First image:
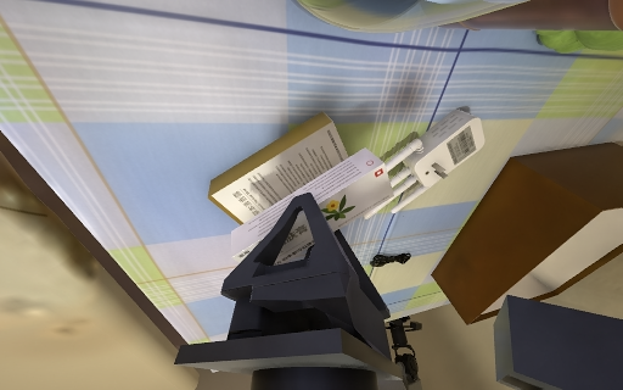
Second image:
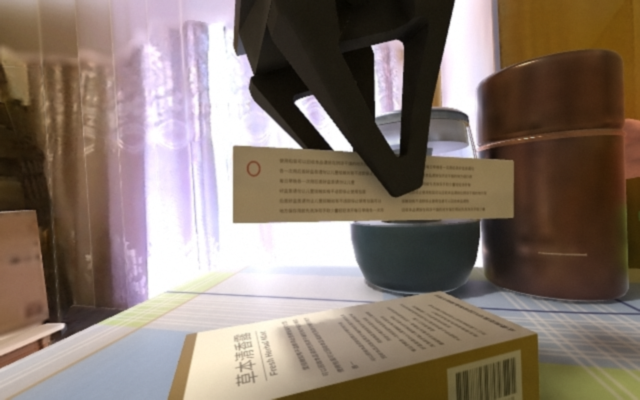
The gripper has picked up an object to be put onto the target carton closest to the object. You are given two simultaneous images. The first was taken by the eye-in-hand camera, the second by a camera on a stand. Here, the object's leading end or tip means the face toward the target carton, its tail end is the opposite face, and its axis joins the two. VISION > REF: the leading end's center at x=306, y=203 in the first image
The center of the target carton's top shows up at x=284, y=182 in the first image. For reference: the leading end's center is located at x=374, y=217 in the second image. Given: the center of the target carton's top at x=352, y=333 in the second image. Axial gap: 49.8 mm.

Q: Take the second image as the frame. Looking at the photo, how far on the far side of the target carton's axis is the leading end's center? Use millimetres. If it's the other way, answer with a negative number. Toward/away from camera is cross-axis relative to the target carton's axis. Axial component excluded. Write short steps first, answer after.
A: The second image: leading end at x=374, y=217, target carton at x=352, y=333
The first image: leading end at x=306, y=203, target carton at x=284, y=182
Let g be the gap along the axis, d the offset away from the second image's camera, and s the offset to the right in the second image
s ≈ 12.3 mm
In the second image it looks 48.6 mm out along the axis: 0.9 g + 0.43 d - 0.02 s = 48.6
In the first image it looks 22.6 mm out along the axis: 0.58 g - 0.81 d + 0.09 s = 22.6
Solving: g = 49.9 mm, d = 9.2 mm
Answer: 9.2
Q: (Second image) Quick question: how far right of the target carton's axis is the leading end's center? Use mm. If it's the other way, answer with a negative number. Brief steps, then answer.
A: Leading end at x=374, y=217, target carton at x=352, y=333
Gap along the axis ≈ 49.8 mm
Pushed straight on, it lands at x=379, y=324
Its miss has a component of 27.4 px right
Scale that way ≈ 2.23 px/mm
Offset = 27.4 / 2.23 = 12.3 mm
Answer: 12.3
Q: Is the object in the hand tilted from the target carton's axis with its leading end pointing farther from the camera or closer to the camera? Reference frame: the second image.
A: closer
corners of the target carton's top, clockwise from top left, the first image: x=206, y=198, x=333, y=120, x=353, y=167, x=245, y=230
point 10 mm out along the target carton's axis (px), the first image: x=285, y=187
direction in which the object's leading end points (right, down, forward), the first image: [-0.30, -0.57, 0.77]
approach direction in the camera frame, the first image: [-0.26, -0.60, 0.76]
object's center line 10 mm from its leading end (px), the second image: x=374, y=196
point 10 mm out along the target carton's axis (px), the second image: x=351, y=311
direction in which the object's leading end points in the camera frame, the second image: [0.00, 1.00, 0.00]
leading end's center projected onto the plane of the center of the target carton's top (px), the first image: x=295, y=173
